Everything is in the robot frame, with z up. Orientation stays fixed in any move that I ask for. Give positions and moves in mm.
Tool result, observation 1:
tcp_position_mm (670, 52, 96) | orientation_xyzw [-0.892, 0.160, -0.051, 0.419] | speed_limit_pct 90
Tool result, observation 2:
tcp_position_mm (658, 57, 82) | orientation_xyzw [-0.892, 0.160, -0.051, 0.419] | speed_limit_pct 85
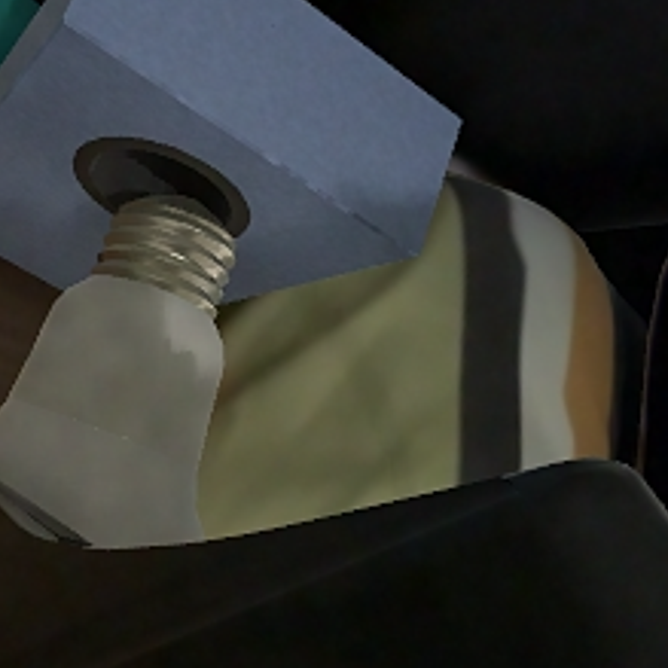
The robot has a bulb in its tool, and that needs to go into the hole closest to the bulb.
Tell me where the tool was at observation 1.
(670, 52, 96)
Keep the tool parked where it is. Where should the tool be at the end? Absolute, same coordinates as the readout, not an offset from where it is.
(658, 57, 82)
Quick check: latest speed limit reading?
85%
